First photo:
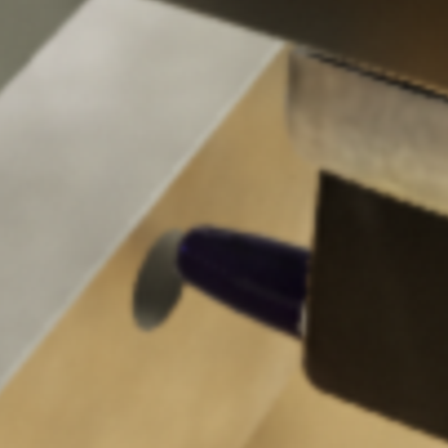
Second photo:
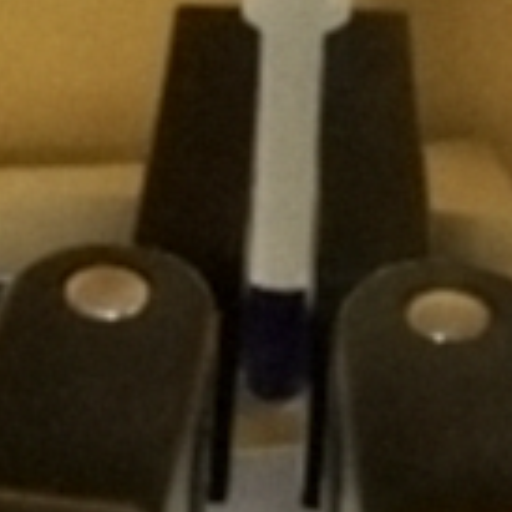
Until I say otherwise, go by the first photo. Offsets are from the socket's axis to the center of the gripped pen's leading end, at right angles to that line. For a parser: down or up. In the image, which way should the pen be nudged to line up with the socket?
down
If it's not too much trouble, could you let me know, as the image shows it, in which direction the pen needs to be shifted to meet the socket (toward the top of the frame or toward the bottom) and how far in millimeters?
Toward the bottom of the frame, 3.5 mm
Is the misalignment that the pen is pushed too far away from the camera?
No
